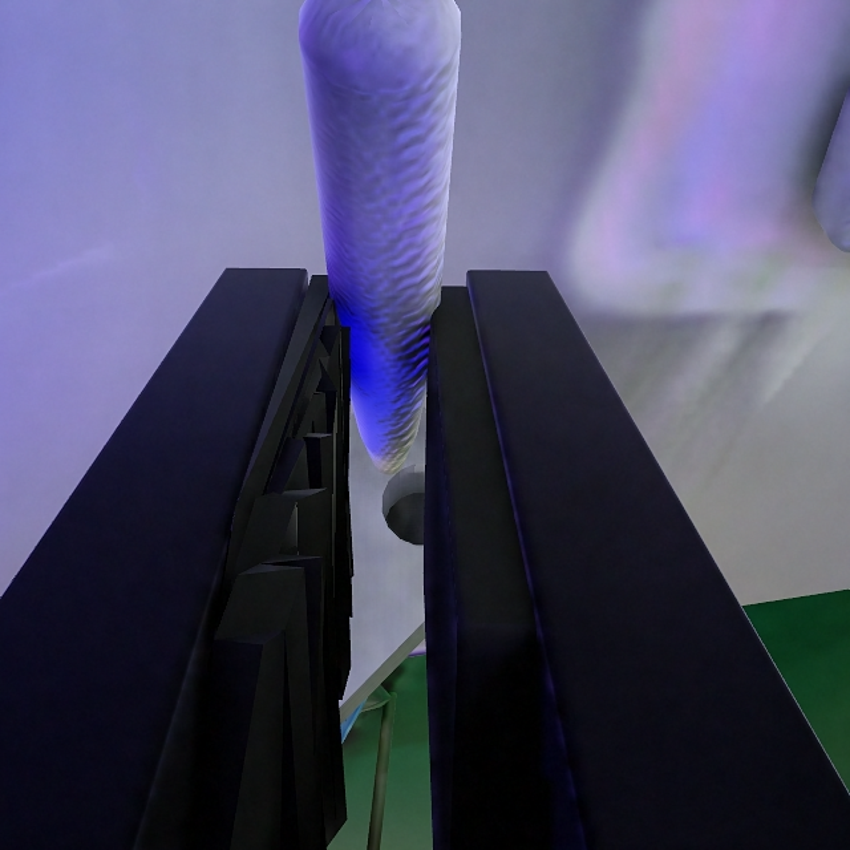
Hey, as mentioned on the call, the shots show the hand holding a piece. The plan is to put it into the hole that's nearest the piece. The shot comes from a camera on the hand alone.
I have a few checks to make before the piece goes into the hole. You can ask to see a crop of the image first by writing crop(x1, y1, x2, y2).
crop(250, 320, 590, 660)
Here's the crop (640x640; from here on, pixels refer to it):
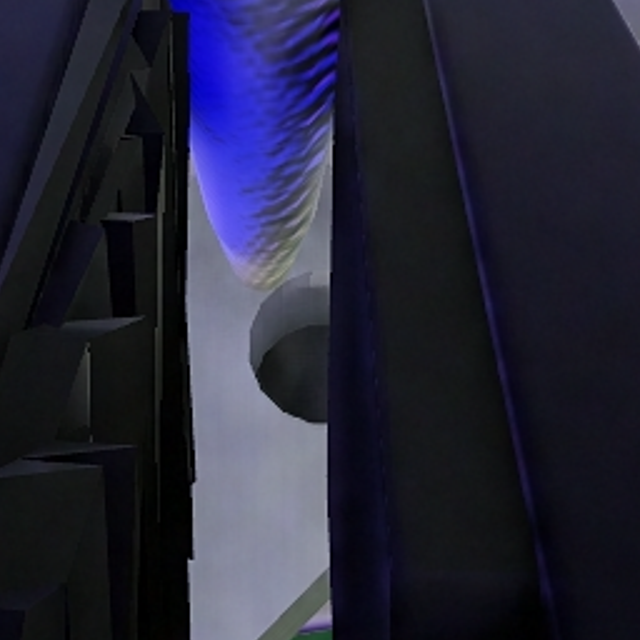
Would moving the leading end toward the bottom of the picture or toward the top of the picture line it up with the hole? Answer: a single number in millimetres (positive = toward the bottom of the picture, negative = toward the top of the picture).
+4
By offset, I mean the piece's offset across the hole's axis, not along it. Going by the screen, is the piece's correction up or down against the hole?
The correction is down on the screen.
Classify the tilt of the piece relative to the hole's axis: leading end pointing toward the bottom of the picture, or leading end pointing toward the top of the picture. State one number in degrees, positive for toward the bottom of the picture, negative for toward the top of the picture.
+8
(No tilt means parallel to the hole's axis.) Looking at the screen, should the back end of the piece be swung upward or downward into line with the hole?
downward
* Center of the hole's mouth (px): (327, 346)
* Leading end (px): (262, 267)
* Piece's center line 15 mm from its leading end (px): (261, 158)
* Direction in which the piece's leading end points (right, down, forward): [-0.03, 0.39, 0.92]
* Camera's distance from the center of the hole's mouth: 10.9 cm
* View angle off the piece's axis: 21°
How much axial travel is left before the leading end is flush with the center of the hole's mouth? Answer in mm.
Unclear from nearly end-on: probably 0 to 6 mm. A look from the side would settle it.
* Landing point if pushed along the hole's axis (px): (263, 283)
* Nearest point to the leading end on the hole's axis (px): (328, 333)
